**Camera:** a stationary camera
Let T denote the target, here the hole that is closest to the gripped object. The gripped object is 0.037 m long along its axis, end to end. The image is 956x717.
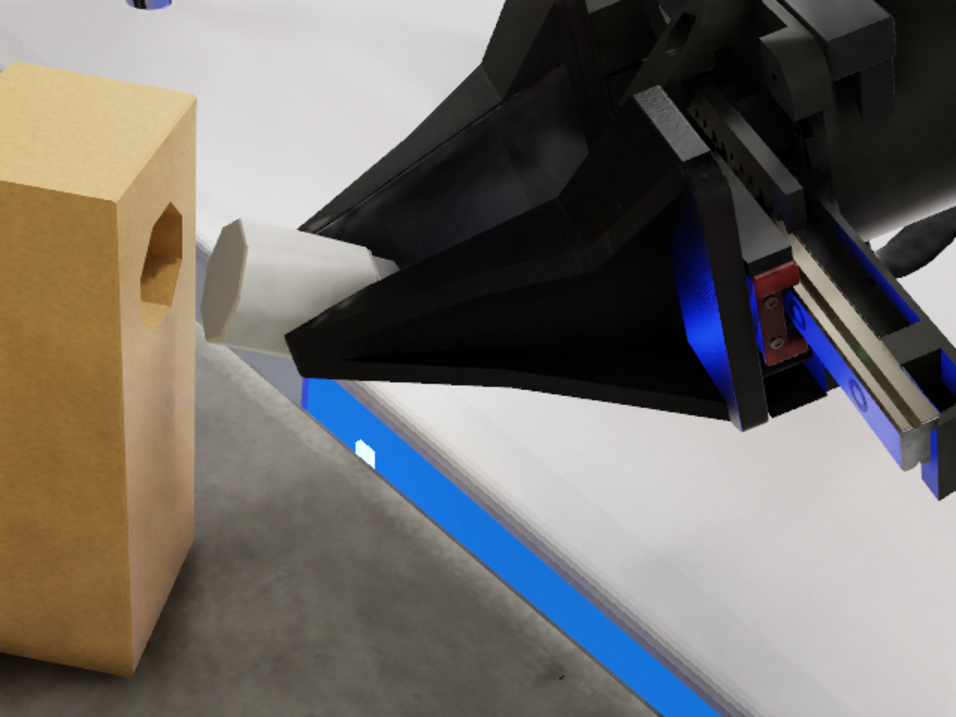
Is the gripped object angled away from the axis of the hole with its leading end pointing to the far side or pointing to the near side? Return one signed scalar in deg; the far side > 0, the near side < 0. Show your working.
If it were straight, the gripped object would be seen about 77° from end-on
It's seen about 107° from end-on
Its tail end leans 107 - 77 = 30° to the far side, so its leading end points to the near side
Answer: -30
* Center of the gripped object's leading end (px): [221, 279]
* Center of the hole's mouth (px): [162, 268]
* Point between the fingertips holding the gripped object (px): [281, 322]
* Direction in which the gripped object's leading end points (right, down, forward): [-0.86, -0.18, -0.48]
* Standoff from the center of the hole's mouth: 11.1 mm
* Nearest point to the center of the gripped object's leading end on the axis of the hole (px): [221, 279]
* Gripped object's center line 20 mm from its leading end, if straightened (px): [328, 299]
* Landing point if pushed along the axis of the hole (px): [161, 268]
